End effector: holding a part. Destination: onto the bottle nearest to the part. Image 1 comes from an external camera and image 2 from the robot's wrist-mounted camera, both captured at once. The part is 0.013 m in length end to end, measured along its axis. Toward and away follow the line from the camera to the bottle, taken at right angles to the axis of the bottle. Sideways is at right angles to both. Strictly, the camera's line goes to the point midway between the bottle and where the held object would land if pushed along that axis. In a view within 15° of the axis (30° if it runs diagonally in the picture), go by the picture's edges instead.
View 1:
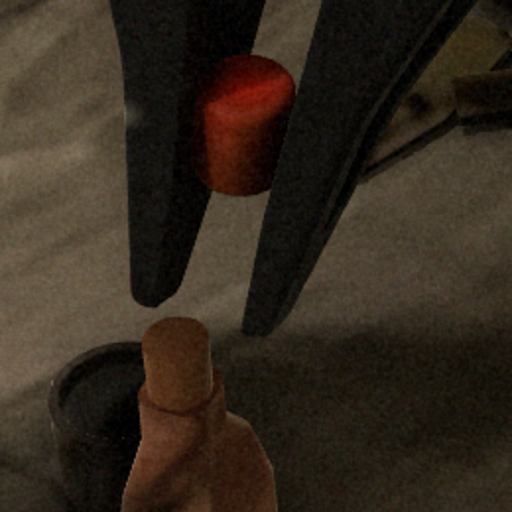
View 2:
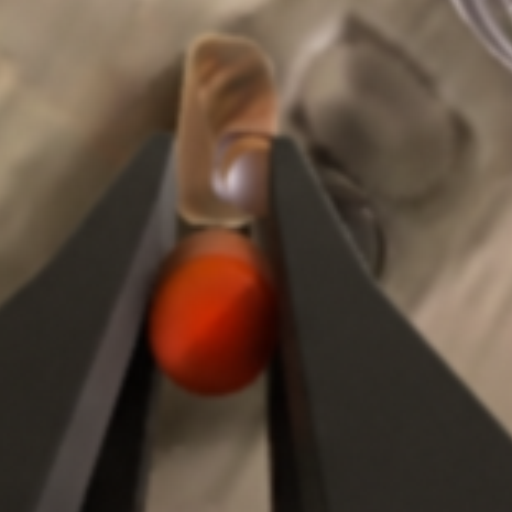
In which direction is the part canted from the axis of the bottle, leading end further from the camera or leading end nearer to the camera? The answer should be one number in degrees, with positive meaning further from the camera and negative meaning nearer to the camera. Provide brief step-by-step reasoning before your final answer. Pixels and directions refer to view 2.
Leading end at (215, 289)
10 mm back along its center line: (214, 317)
If it were straight, that would be at (228, 327)
The difference has a component of 15.3 px nearer to the camera
At about 10.88 px/mm, that's 15.3 / 10.88 = 1.4 mm
Its back end leans asin(1.4 / 10) = 8° that way, so its leading end points further from the camera
Answer: 8

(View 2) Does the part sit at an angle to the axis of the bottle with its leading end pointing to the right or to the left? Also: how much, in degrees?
4° right
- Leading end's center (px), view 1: (240, 164)
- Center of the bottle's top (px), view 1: (175, 339)
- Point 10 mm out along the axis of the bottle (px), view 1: (169, 285)
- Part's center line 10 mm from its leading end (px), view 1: (244, 105)
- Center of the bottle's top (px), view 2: (260, 182)
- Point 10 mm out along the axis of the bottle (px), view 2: (272, 200)
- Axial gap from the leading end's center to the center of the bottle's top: 28.3 mm
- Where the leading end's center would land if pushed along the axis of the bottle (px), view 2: (192, 217)
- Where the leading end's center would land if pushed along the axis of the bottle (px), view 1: (250, 327)
